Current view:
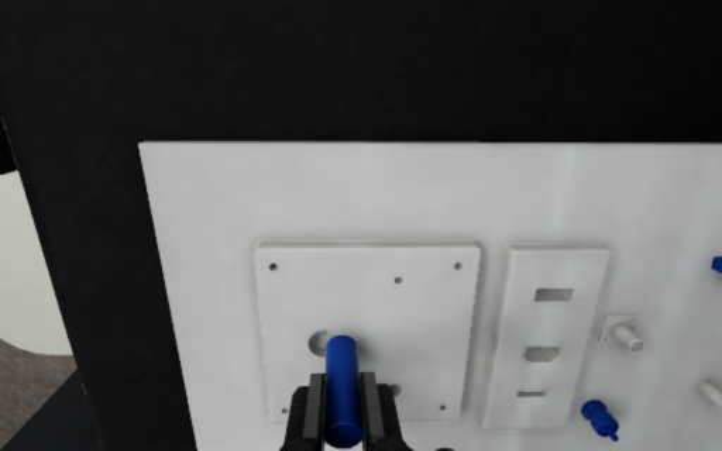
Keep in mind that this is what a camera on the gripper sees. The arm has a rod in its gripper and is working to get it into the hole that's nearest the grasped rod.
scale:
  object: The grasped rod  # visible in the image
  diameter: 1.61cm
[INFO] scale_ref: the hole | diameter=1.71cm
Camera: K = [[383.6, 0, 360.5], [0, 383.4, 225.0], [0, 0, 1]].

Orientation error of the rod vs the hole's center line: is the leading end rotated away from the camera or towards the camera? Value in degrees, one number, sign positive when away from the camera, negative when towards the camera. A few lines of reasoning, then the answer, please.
If it were straight, the rod would be seen about 38° from end-on
It's seen about 44° from end-on
Its tail end leans 44 - 38 = 6° away from the camera, so its leading end points towards the camera
Final answer: -6
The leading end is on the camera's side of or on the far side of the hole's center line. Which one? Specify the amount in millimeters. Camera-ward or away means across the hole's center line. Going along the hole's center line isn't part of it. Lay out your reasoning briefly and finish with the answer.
Leading end at x=341, y=346, hole at x=324, y=344
Gap along the axis ≈ 5.6 mm
Pushed straight in, it lands at x=341, y=339
Its miss has a component of 5.4 px towards the camera
Scale that way ≈ 1.58 px/mm
Offset = 5.4 / 1.58 = 3.4 mm
Final answer: 3.4 mm to the camera's side
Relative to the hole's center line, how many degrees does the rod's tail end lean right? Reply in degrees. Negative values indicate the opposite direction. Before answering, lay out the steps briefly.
Leading end at x=341, y=346
30 mm back along its center line: x=343, y=396
If it were straight, that would be at x=340, y=390
The difference has a component of 2.6 px right
At about 2.27 px/mm, that's 2.6 / 2.27 = 1.1 mm
Its tail end leans asin(1.1 / 30) = 2° that way, so its leading end points left
Final answer: 2
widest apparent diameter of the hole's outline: 33 px
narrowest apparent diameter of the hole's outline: 27 px
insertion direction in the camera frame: [-0.03, -0.35, 0.94]
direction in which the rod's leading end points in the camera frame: [-0.06, -0.45, 0.89]
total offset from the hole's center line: 9.4 mm
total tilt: 7°
